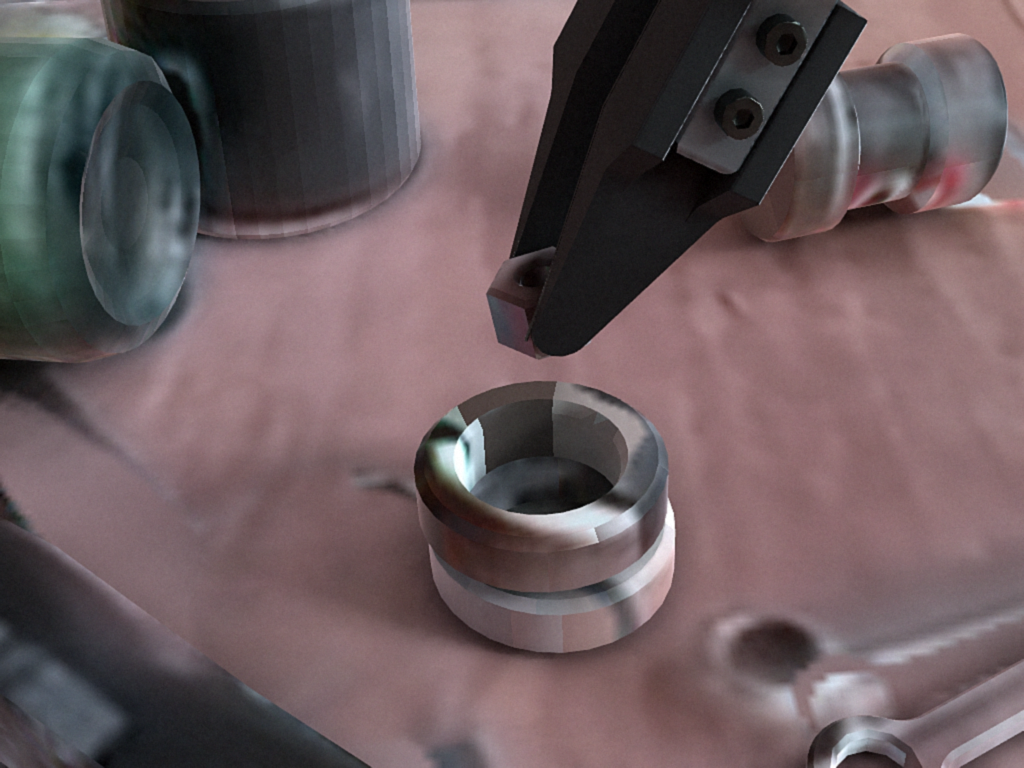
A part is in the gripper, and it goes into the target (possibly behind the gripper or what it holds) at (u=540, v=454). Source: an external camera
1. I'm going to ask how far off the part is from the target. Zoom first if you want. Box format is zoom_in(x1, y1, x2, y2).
zoom_in(420, 240, 760, 580)
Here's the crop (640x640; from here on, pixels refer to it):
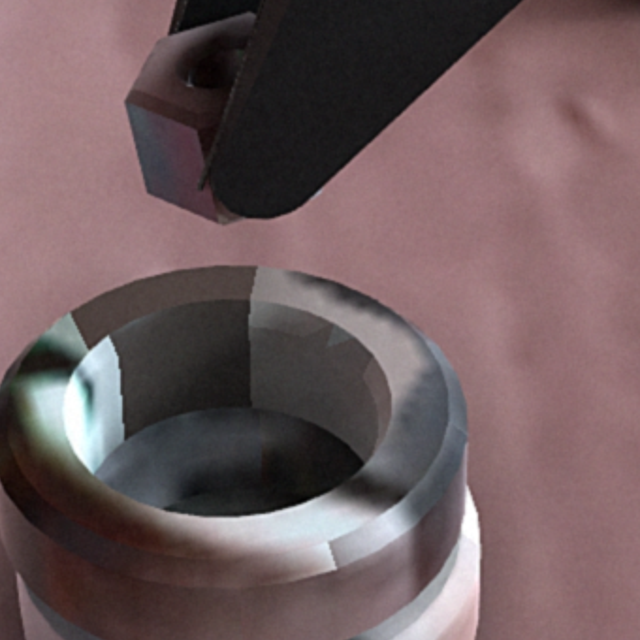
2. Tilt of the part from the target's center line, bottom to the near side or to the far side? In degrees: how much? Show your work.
If it were straight, the part would be seen about 53° from end-on
It's seen about 58° from end-on
Its upper end leans 58 - 53 = 5° to the far side, so its bottom points to the near side
Answer: 5° to the near side
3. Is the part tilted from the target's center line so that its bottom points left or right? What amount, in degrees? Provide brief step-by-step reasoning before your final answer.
Bottom at (248, 172)
10 mm back along its center line: (224, 61)
If it were straight, that would be at (245, 64)
The difference has a component of 21.5 px left
At about 13.41 px/mm, that's 21.5 / 13.41 = 1.6 mm
Its upper end leans asin(1.6 / 10) = 9° that way, so its bottom points right
Answer: 9° right
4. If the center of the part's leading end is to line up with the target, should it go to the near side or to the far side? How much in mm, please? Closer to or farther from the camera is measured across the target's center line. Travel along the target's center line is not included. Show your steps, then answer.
Bottom at (248, 172), target at (226, 403)
Gap along the axis ≈ 17.8 mm
Pushed straight in, it lands at (253, 348)
Its miss has a component of 54.3 px to the far side
Scale that way ≈ 8.25 px/mm
Offset = 54.3 / 8.25 = 6.6 mm
Answer: 6.6 mm to the near side
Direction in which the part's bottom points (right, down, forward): [0.20, 0.81, 0.56]
